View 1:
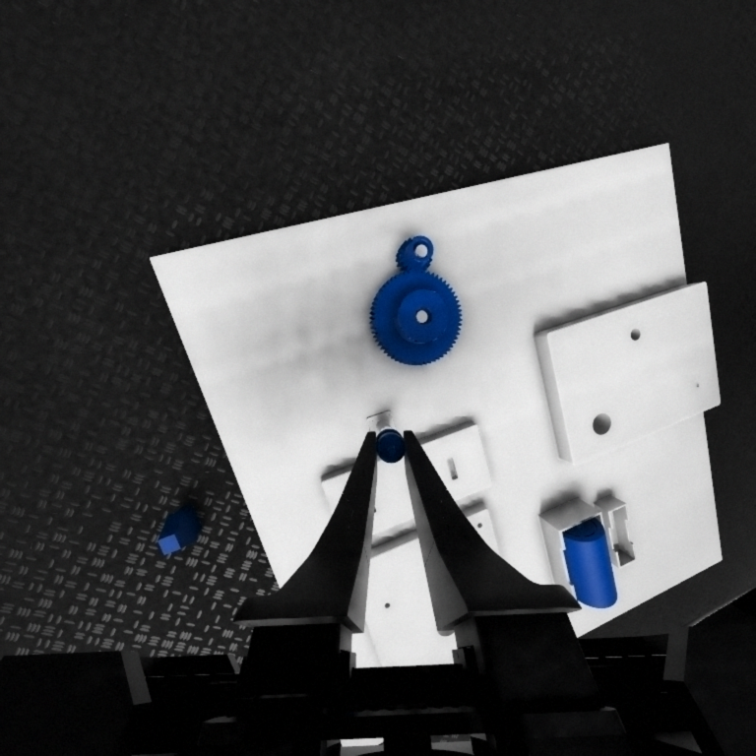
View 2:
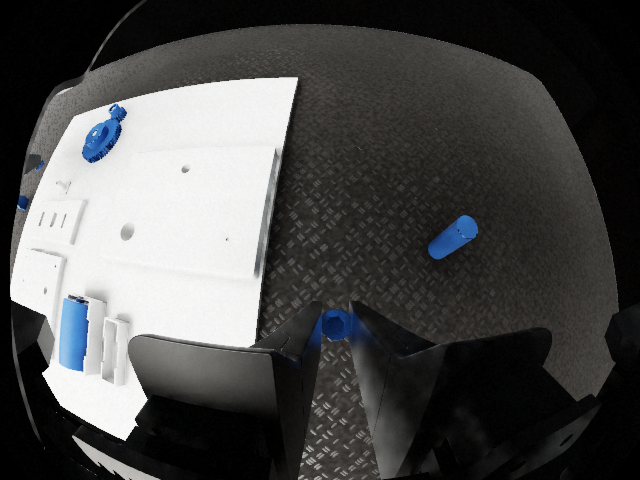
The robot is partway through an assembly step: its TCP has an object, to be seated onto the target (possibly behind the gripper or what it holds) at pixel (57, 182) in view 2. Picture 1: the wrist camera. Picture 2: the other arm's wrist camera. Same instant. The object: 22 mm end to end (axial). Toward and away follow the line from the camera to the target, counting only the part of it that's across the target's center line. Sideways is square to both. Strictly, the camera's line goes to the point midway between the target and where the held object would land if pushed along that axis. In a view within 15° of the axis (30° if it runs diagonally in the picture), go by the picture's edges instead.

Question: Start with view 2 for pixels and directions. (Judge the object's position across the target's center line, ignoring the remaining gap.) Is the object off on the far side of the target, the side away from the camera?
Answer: Yes

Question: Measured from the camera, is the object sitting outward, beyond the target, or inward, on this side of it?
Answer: Outward

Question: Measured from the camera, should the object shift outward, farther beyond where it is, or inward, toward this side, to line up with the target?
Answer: Inward

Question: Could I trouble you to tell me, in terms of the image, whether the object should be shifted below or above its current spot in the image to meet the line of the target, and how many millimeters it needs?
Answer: Below, 3.6 mm

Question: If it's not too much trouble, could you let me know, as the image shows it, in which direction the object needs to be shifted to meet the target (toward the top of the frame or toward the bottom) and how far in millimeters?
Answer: Toward the bottom of the frame, 3.6 mm

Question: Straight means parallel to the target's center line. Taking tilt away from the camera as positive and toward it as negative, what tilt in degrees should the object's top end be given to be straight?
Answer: -9°

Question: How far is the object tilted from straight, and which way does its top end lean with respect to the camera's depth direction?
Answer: 9 degrees, top end away from the camera
